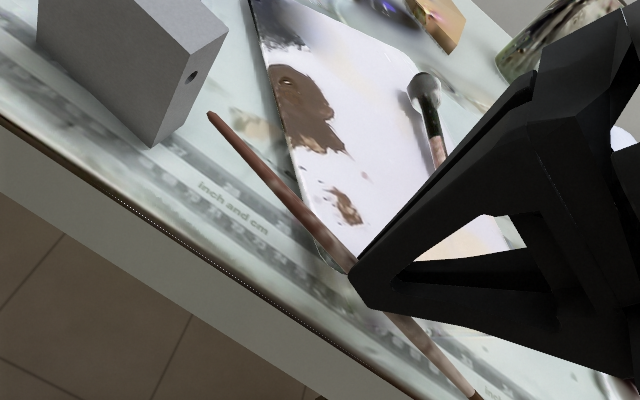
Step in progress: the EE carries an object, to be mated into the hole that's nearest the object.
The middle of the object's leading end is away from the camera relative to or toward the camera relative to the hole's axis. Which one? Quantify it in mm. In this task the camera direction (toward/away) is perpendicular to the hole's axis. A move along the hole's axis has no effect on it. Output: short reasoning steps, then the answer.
Leading end at [208, 112], hole at [191, 77]
Gap along the axis ≈ 12.0 mm
Pushed straight in, it lands at [179, 85]
Its miss has a component of 3.3 px toward the camera
Scale that way ≈ 0.9 px/mm
Offset = 3.3 / 0.9 = 3.7 mm
Final answer: Toward, 3.7 mm
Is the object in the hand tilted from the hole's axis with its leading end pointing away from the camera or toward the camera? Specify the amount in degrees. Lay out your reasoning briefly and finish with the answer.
If it were straight, the object would be seen about 78° from end-on
It's seen about 82° from end-on
Its tail end leans 82 - 78 = 4° away from the camera, so its leading end points toward the camera
Final answer: Toward, 4°
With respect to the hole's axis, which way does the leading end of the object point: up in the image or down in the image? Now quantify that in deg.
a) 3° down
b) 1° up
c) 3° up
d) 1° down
c
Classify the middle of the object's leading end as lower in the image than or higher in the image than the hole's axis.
Lower
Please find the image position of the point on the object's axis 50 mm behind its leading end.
[316, 227]
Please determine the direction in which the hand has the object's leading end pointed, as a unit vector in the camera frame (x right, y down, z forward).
[-0.67, -0.73, -0.12]
